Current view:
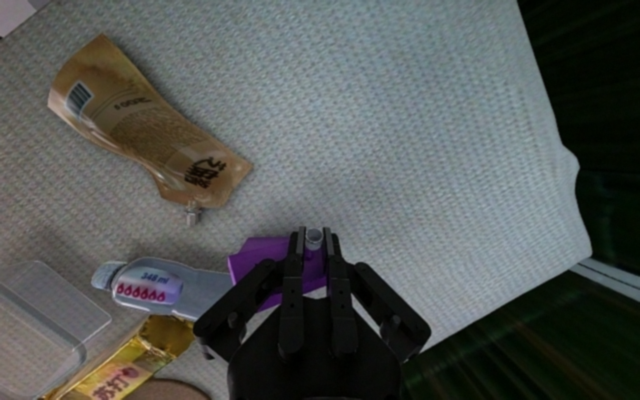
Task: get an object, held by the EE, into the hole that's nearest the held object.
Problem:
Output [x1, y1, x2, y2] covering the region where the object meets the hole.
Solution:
[260, 190, 360, 290]
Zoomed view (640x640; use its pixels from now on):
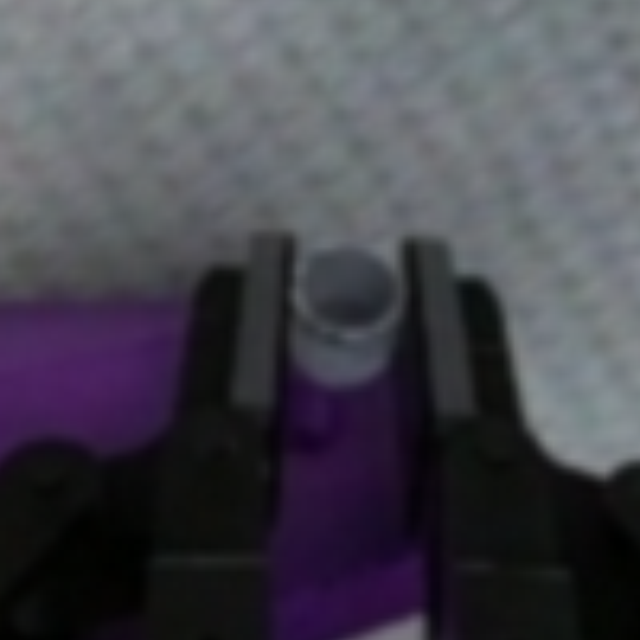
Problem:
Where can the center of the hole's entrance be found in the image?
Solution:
(296, 415)
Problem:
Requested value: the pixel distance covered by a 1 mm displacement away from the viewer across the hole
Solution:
4.3
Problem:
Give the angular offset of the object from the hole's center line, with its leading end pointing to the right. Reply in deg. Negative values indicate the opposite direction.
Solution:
1
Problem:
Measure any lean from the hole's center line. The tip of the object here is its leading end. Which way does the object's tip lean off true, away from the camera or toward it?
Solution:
Away
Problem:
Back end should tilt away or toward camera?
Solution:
away
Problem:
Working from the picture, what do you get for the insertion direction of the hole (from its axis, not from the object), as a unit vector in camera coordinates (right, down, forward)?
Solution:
[-0.15, 0.89, 0.43]
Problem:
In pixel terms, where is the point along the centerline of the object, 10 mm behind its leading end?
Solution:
(345, 308)
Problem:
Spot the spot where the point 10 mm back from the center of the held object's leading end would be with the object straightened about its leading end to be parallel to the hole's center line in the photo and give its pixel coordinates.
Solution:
(350, 288)
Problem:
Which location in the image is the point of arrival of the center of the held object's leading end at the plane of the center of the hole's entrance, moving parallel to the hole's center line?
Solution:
(326, 430)
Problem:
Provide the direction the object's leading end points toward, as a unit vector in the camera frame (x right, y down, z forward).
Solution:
[-0.09, 0.66, 0.75]
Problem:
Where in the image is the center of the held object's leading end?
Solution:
(340, 343)
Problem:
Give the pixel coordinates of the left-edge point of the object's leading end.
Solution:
(289, 335)
